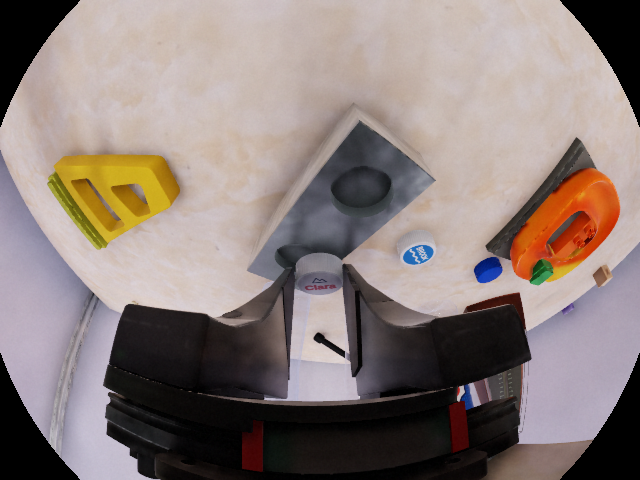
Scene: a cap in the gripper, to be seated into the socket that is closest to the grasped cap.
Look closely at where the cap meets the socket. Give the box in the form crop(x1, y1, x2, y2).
crop(250, 190, 390, 330)
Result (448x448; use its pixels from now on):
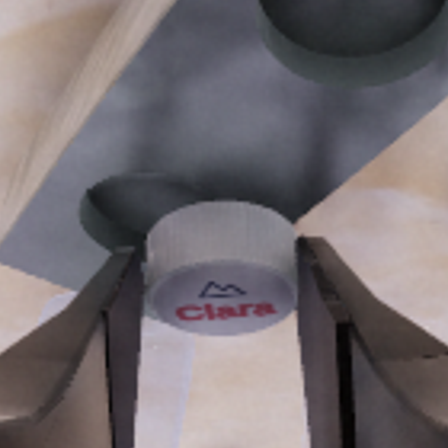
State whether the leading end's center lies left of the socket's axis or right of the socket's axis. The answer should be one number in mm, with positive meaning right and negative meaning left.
14.3
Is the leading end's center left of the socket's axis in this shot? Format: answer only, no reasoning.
no
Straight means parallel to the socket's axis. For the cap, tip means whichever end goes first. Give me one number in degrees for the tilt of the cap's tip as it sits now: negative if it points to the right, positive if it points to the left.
+4°
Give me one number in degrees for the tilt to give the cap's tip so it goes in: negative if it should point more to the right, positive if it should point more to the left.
-4°
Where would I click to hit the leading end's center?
(222, 247)
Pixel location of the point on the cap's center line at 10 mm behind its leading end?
(223, 289)
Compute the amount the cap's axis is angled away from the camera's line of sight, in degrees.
56°
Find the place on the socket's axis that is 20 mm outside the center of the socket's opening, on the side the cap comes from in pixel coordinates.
(143, 306)
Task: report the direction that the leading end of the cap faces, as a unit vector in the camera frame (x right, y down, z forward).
[-0.02, -0.75, 0.66]
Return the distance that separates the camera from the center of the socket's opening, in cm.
15.3 cm
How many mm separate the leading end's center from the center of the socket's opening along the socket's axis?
4.1 mm
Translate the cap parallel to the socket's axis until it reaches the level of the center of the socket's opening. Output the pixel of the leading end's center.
(223, 230)
